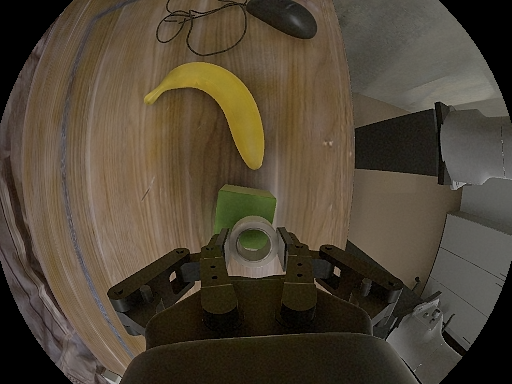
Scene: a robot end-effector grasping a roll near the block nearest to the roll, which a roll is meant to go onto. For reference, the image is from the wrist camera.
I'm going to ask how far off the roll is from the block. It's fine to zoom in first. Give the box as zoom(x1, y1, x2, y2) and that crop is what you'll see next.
zoom(160, 150, 320, 310)
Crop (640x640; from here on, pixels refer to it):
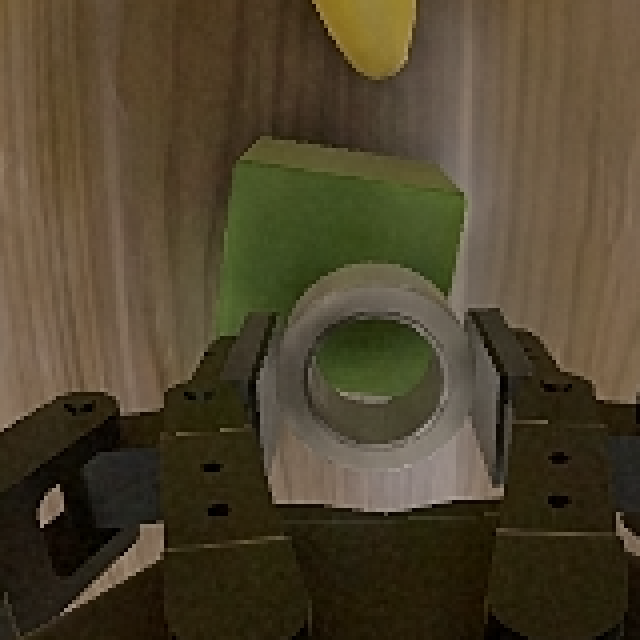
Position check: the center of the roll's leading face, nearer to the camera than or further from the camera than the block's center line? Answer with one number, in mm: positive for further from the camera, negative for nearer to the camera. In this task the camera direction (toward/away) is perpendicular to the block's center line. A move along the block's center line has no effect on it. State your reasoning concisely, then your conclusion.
Leading end at (373, 348), block at (335, 289)
Gap along the axis ≈ 11.9 mm
Pushed straight on, it lands at (370, 329)
Its miss has a component of 41.5 px further from the camera
Scale that way ≈ 3.95 px/mm
Offset = 41.5 / 3.95 = 10.5 mm
=> 10.5
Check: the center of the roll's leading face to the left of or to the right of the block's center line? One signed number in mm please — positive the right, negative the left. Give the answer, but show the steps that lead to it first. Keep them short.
Leading end at (373, 348), block at (335, 289)
Gap along the axis ≈ 11.9 mm
Pushed straight on, it lands at (370, 329)
Its miss has a component of 33.4 px to the right
Scale that way ≈ 4.22 px/mm
Offset = 33.4 / 4.22 = 7.9 mm
=> 7.9
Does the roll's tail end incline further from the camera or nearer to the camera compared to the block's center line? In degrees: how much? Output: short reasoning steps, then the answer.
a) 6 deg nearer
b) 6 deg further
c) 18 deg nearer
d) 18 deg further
Leading end at (373, 348)
20 mm back along its center line: (375, 377)
If it were straight, that would be at (377, 387)
The difference has a component of 9.1 px nearer to the camera
At about 4.51 px/mm, that's 9.1 / 4.51 = 2.0 mm
Its tail end leans asin(2.0 / 20) = 6° that way, so its leading end points further from the camera
=> a
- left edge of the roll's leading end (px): (284, 351)
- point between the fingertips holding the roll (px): (374, 364)
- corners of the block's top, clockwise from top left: (234, 159), (470, 195), (429, 404), (209, 374)
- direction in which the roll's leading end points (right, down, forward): [-0.04, -0.05, 1.00]
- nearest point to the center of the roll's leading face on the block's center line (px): (335, 306)
